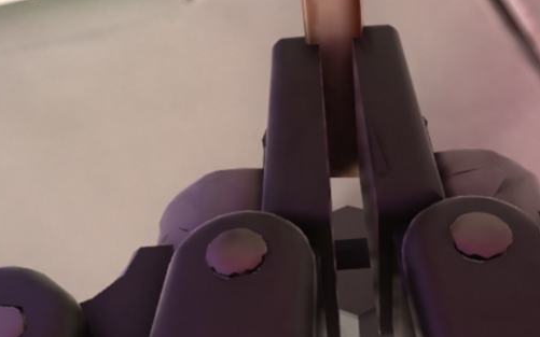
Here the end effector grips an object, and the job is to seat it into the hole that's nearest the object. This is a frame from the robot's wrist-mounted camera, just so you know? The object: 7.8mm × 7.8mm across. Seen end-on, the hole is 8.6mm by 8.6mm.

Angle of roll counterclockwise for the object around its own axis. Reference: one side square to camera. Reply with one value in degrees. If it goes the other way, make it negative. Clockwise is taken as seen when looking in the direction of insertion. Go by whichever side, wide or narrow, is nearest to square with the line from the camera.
-6
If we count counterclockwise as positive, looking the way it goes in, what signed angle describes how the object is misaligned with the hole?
-7°
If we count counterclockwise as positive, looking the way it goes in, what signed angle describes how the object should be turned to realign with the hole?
7°
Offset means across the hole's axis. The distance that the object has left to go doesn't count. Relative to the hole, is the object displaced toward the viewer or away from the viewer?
Toward the viewer
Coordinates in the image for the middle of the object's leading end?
(345, 165)
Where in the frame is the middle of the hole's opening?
(352, 253)
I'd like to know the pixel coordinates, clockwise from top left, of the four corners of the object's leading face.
(323, 153), (370, 152), (369, 179), (317, 179)
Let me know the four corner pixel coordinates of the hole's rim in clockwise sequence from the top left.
(327, 240), (373, 237), (378, 267), (329, 270)
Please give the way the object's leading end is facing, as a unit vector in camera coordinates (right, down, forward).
[0.08, 0.88, 0.47]
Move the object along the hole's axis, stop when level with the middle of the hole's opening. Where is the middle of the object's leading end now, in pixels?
(352, 275)
